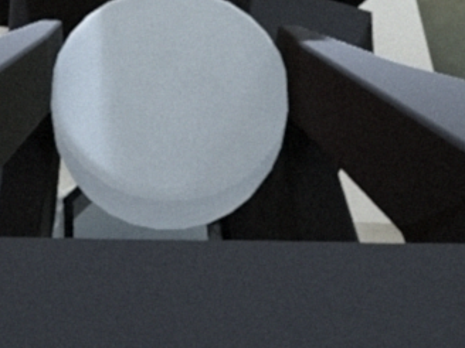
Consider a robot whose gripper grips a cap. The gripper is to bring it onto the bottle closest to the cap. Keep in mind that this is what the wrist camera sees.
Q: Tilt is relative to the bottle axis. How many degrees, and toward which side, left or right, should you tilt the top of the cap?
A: 7 degrees, right

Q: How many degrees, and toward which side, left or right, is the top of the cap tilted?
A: 7 degrees, left

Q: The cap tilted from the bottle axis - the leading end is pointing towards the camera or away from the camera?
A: Away

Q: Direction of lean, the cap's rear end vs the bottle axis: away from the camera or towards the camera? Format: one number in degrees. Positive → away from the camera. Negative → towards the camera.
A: -8

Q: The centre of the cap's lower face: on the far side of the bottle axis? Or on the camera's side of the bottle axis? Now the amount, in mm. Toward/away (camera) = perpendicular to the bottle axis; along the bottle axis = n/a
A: Far side, 10.8 mm

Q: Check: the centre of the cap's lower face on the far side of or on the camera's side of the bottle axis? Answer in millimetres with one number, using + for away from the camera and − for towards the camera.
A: 10.8
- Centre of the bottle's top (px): (148, 229)
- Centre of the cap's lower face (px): (168, 124)
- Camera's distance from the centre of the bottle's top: 12.4 cm
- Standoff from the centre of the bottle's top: 10.1 mm
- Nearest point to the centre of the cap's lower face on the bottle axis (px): (160, 198)
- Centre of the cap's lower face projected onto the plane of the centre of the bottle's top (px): (155, 159)
